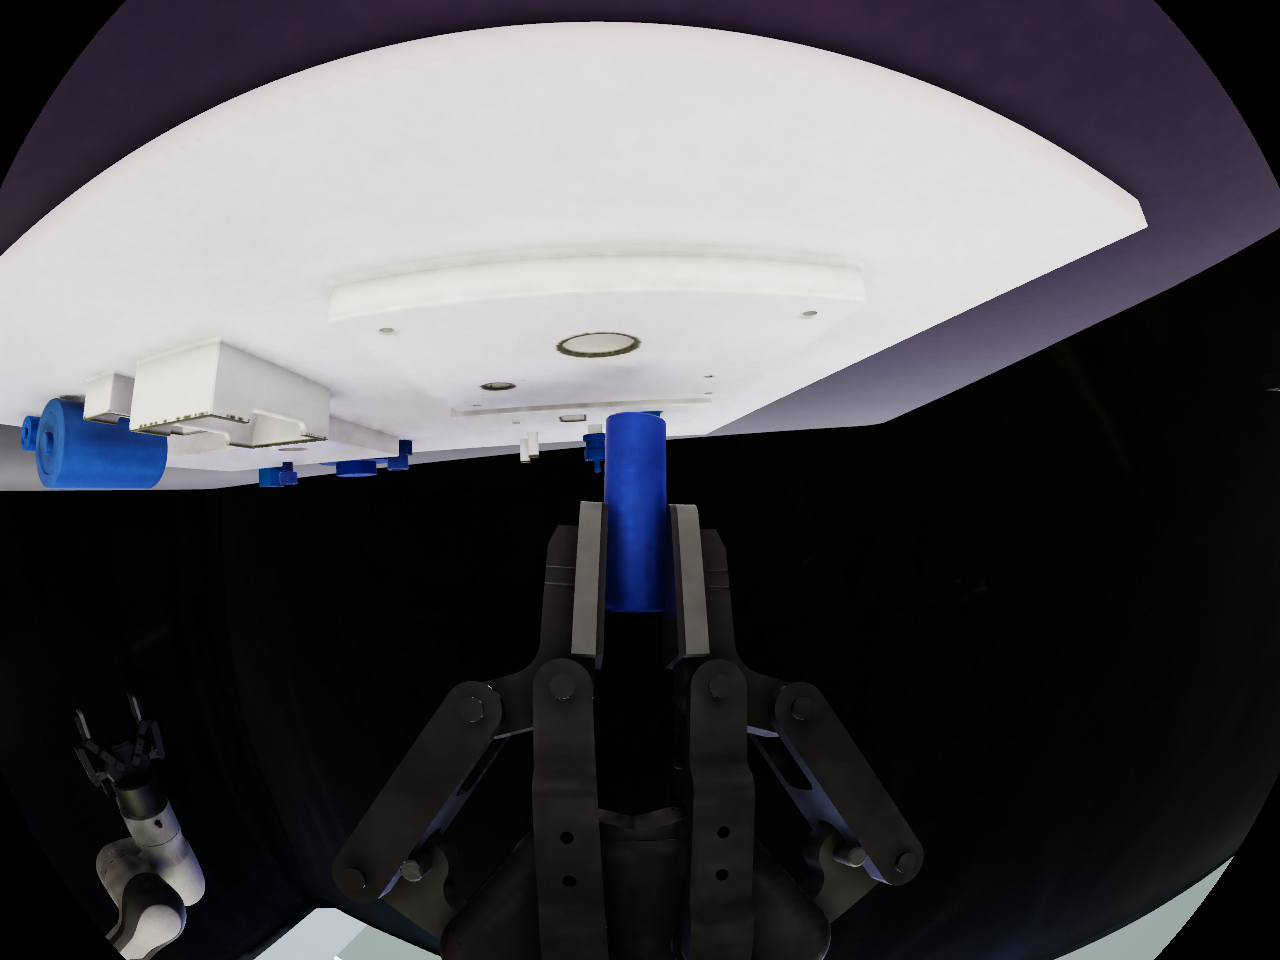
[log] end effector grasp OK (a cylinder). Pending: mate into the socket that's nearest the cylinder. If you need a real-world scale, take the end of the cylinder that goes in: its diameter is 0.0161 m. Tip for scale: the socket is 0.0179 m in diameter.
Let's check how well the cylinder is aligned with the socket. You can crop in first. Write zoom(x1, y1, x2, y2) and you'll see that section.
zoom(410, 270, 790, 650)
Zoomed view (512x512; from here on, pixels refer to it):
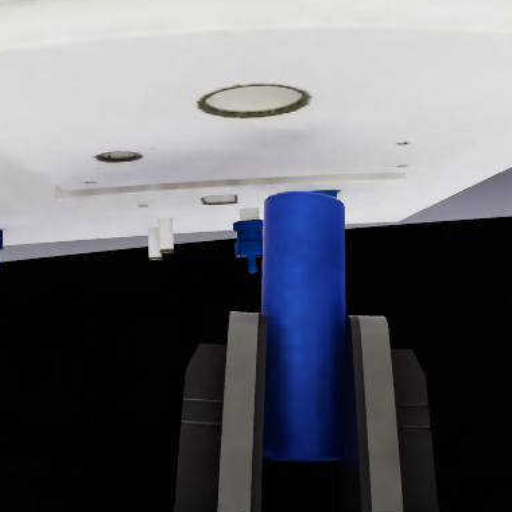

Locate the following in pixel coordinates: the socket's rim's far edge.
[256, 115]

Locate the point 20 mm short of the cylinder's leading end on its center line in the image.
[303, 303]

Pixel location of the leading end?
[304, 201]

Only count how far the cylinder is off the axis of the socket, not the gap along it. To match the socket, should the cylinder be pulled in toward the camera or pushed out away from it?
Pulled in

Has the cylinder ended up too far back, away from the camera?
Yes

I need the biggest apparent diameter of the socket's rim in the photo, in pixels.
98 px

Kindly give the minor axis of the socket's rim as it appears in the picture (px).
28 px

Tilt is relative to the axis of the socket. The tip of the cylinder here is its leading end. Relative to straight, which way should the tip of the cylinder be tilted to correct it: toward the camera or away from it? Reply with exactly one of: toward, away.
toward

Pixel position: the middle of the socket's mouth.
[254, 102]

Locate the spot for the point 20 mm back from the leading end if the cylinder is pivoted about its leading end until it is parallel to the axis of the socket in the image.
[311, 304]

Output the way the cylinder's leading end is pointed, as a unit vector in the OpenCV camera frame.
[0.01, -0.98, 0.18]

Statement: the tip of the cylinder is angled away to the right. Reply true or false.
true

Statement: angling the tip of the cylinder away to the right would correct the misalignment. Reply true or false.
false

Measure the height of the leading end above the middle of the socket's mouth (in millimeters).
17 mm

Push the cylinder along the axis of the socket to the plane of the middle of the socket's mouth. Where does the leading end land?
[299, 114]
